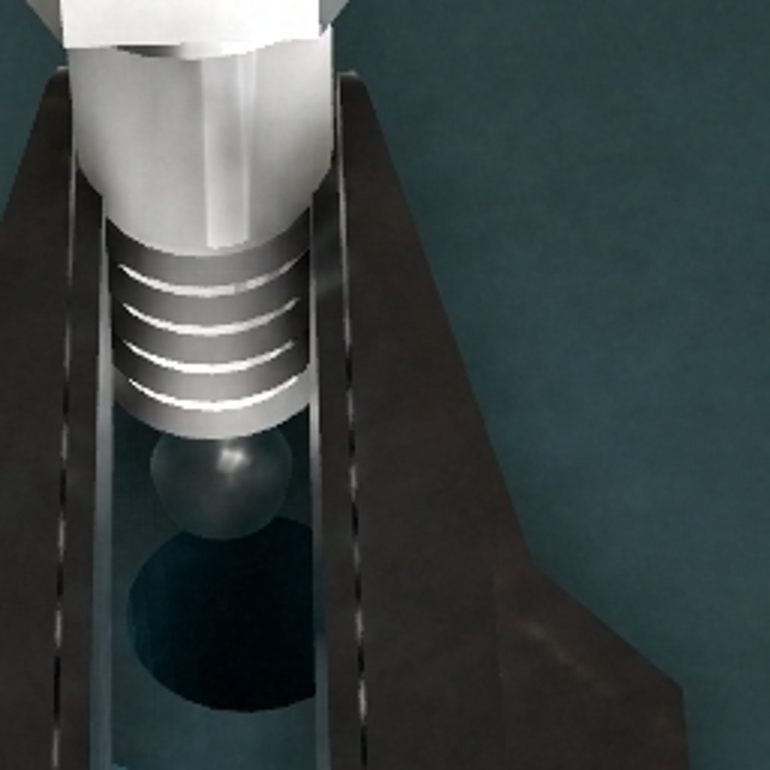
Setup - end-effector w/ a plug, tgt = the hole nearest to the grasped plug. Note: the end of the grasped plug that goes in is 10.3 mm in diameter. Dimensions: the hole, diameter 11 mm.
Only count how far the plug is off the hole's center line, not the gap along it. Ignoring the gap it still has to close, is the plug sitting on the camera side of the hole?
No

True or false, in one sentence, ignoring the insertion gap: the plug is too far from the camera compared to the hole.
True, it is too far from the camera.

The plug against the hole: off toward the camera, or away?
away

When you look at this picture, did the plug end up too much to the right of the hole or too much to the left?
left

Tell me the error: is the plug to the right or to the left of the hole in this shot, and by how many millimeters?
To the left, 0.7 millimeters
